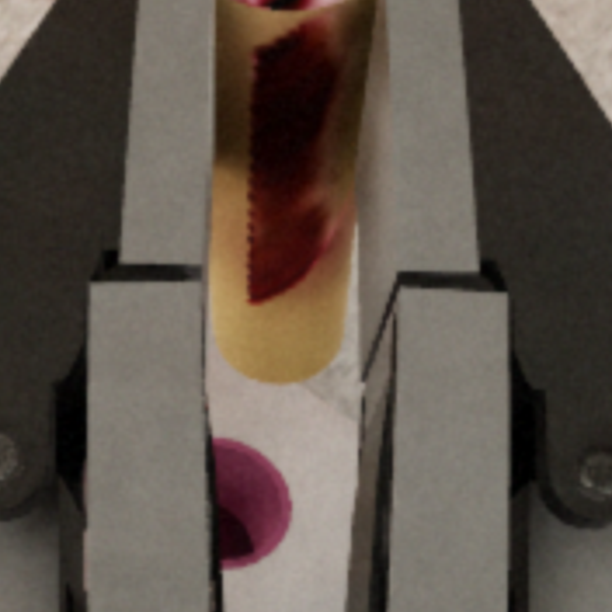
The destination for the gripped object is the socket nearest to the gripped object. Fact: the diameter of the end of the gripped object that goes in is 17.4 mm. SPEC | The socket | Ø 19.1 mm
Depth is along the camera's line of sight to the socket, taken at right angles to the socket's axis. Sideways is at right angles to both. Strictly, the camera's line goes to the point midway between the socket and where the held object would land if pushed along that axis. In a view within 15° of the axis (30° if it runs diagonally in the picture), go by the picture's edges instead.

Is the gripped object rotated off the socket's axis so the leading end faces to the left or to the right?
Right

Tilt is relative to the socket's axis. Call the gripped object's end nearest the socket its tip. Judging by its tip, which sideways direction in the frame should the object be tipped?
Left

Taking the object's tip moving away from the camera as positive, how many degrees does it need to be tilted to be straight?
-10.2°

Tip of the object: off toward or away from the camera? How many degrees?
Away, 10.2°

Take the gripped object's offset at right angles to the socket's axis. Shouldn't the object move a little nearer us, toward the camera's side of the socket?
Yes

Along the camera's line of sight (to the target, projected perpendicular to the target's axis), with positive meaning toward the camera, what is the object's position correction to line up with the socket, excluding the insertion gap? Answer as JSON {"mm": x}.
{"mm": 7}

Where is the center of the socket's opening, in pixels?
(220, 501)

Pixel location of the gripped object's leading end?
(278, 327)

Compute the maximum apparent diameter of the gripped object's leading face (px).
132 px

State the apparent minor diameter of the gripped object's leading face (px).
114 px

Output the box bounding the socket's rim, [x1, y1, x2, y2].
[157, 445, 281, 559]

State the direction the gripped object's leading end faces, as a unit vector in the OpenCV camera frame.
[0.00, 0.61, 0.79]

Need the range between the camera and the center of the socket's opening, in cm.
18.7 cm

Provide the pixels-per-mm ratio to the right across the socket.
6.7

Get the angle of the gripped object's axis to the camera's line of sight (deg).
29.4°

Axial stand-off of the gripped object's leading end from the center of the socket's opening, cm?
3.5 cm

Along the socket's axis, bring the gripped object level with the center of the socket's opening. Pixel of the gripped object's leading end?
(221, 455)

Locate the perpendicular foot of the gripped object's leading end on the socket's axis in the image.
(279, 378)
